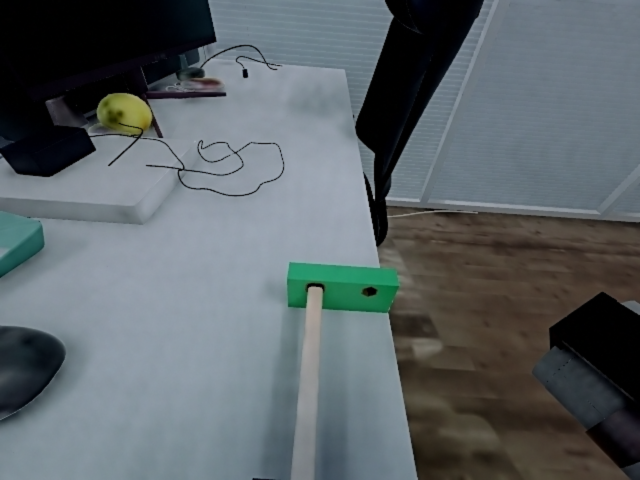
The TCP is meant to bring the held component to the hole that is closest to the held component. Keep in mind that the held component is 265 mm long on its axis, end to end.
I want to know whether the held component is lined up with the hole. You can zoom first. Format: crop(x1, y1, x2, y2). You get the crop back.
crop(260, 240, 360, 340)
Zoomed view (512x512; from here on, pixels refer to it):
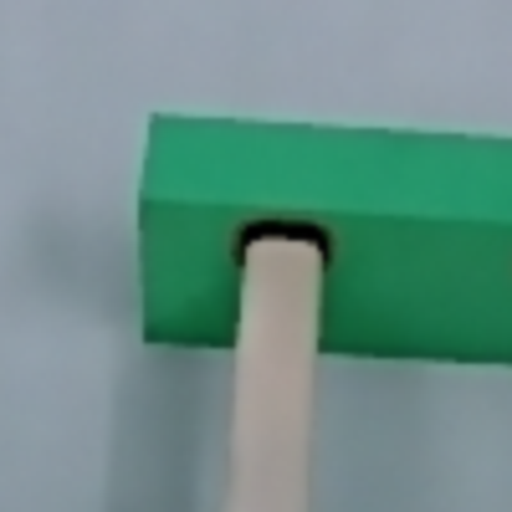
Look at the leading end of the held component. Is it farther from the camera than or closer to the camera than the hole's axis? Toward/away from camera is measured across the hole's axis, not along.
Farther
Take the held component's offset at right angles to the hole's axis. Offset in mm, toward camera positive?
-2.4 mm
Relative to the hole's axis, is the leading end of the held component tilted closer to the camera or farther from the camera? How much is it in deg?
0°
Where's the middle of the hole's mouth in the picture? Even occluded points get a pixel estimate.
[283, 247]
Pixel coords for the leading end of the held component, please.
[283, 259]
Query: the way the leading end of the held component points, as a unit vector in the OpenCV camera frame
[0.04, -0.68, 0.73]
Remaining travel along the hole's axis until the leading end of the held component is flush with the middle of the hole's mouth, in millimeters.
0.8 mm
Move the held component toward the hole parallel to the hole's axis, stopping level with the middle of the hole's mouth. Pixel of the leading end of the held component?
[283, 256]
